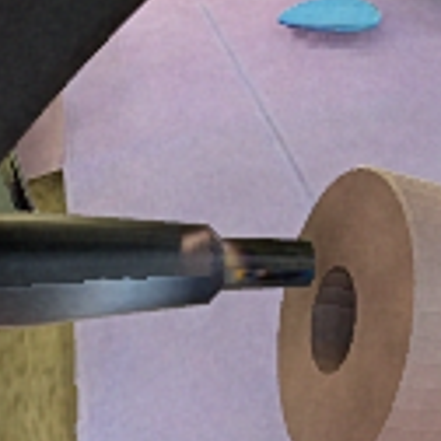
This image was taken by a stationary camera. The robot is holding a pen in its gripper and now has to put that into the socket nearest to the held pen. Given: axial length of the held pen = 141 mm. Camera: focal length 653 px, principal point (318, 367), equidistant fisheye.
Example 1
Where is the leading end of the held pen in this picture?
(308, 263)
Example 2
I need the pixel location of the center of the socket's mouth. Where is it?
(331, 320)
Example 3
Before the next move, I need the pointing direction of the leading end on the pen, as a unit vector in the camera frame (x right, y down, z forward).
[0.96, -0.03, 0.27]
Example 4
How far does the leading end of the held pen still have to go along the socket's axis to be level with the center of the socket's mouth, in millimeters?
4.9 mm
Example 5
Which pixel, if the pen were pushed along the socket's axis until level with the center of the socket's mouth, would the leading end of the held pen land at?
(348, 269)
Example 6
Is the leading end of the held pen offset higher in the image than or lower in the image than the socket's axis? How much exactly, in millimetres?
higher, 6.1 mm
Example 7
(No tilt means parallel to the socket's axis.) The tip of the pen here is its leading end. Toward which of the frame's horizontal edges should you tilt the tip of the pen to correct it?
Toward the bottom edge
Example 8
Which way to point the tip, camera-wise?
Away from the camera.
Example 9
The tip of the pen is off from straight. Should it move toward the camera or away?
away
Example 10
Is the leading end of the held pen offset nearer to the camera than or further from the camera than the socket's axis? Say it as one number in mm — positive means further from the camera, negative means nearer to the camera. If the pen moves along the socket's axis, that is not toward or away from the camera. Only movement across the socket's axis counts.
-2.5
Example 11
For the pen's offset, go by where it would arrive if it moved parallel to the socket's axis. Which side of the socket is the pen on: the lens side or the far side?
the lens side
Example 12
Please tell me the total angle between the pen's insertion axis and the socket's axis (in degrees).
10 deg
